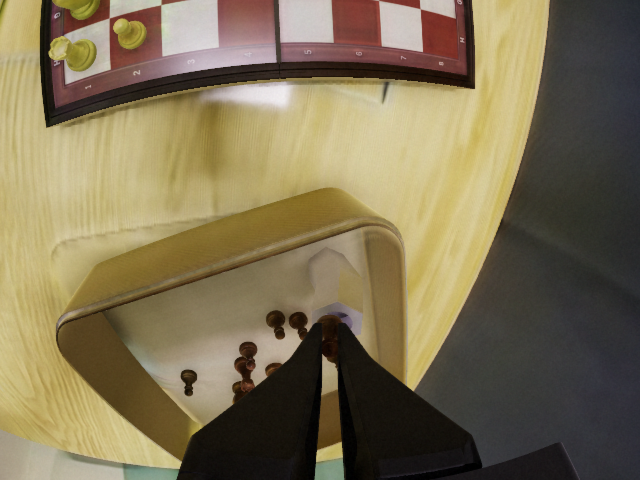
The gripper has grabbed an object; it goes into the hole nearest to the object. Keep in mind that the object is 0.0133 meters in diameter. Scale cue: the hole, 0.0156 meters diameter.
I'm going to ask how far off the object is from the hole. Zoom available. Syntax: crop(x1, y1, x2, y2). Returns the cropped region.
crop(270, 270, 390, 390)
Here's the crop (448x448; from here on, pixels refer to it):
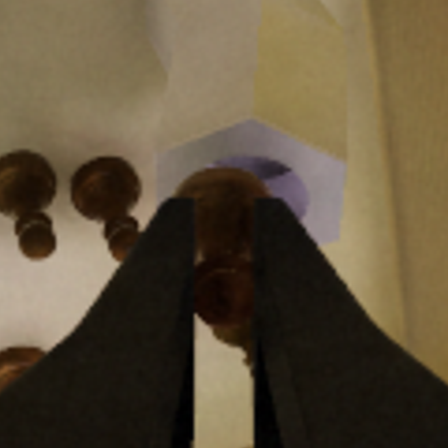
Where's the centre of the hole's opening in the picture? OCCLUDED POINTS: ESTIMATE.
(248, 199)
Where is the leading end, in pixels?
(222, 211)
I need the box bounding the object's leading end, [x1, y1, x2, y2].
[167, 164, 278, 256]
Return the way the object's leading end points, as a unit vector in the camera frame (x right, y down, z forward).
[0.03, -0.27, 0.96]
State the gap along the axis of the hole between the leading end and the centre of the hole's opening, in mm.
10.5 mm
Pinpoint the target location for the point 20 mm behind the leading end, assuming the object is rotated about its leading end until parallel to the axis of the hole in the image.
(207, 341)
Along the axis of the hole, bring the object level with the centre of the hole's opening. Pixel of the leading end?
(229, 153)
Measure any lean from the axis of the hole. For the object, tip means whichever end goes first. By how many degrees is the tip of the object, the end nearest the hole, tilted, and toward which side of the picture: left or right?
3.5° to the left
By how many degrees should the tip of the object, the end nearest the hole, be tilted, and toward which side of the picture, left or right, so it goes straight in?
3.5° to the right
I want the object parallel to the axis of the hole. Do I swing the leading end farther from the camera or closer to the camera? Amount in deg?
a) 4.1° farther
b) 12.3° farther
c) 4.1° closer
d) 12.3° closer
d
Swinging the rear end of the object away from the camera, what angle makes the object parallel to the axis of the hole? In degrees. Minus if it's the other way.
12.3
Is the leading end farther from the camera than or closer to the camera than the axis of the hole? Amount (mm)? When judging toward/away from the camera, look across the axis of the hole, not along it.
closer, 7.8 mm
